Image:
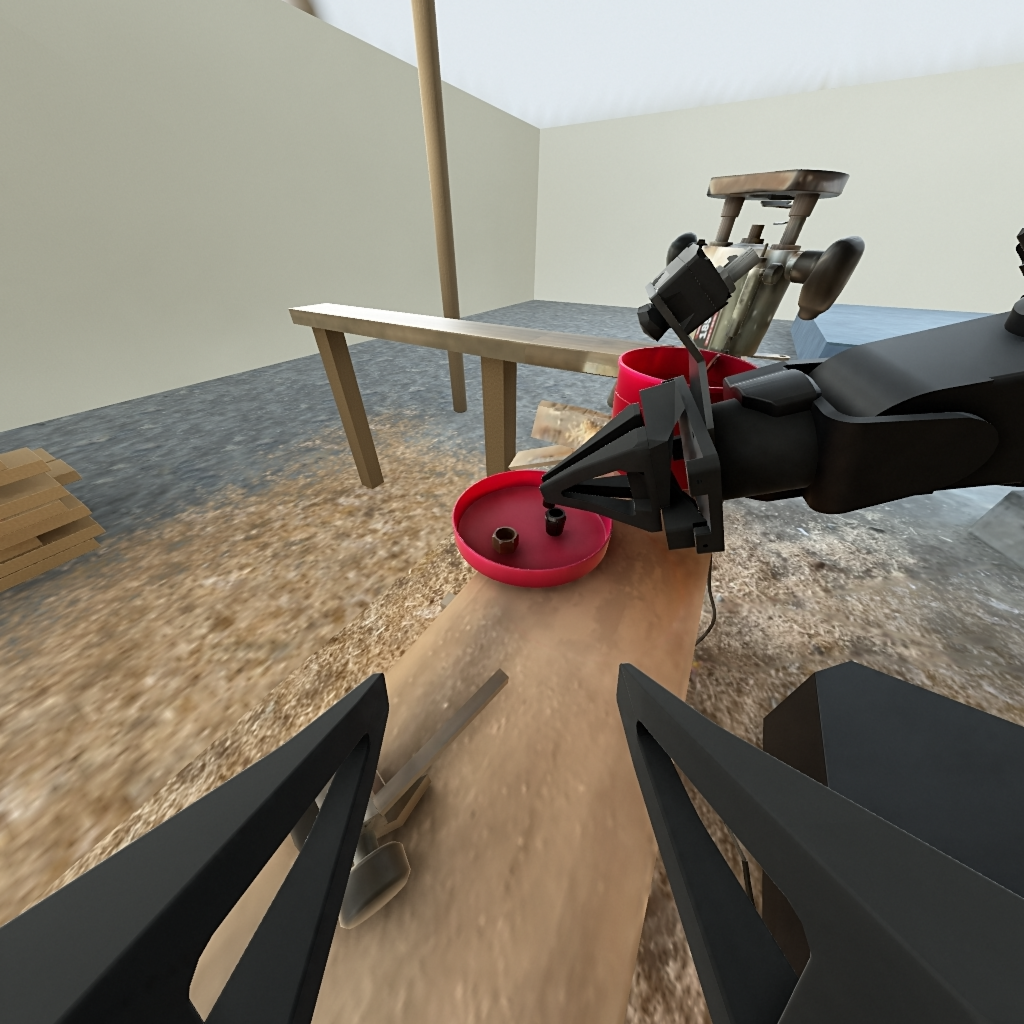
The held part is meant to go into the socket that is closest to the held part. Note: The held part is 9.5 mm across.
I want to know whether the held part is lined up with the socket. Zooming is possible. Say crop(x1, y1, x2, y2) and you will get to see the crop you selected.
crop(510, 460, 610, 560)
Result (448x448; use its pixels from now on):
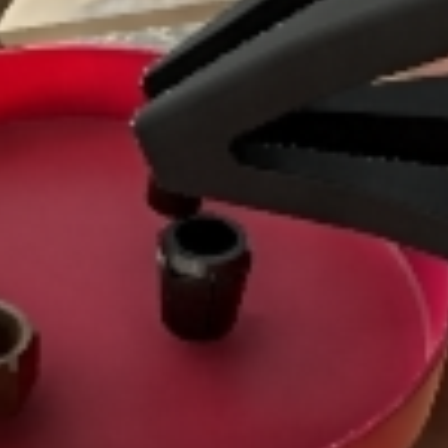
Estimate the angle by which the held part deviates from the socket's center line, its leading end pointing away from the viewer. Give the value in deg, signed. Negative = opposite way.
+5
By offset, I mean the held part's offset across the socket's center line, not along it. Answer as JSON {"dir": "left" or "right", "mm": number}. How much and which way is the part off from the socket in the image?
{"dir": "left", "mm": 6.0}
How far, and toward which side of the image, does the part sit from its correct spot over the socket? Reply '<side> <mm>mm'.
left 6.0mm
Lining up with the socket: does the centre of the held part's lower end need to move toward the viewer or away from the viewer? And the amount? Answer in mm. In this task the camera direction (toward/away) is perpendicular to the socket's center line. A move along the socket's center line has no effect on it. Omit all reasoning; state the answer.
5.8 mm toward
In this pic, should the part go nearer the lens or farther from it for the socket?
Nearer
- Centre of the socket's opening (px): [206, 236]
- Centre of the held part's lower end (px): [173, 200]
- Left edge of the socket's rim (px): [174, 233]
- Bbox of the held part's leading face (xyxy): [144, 180, 201, 220]
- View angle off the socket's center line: 52 degrees
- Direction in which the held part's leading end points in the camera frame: [-0.13, 0.70, 0.70]
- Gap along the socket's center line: 2.4 mm
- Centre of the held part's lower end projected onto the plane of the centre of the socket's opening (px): [172, 211]
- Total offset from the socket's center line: 8.4 mm
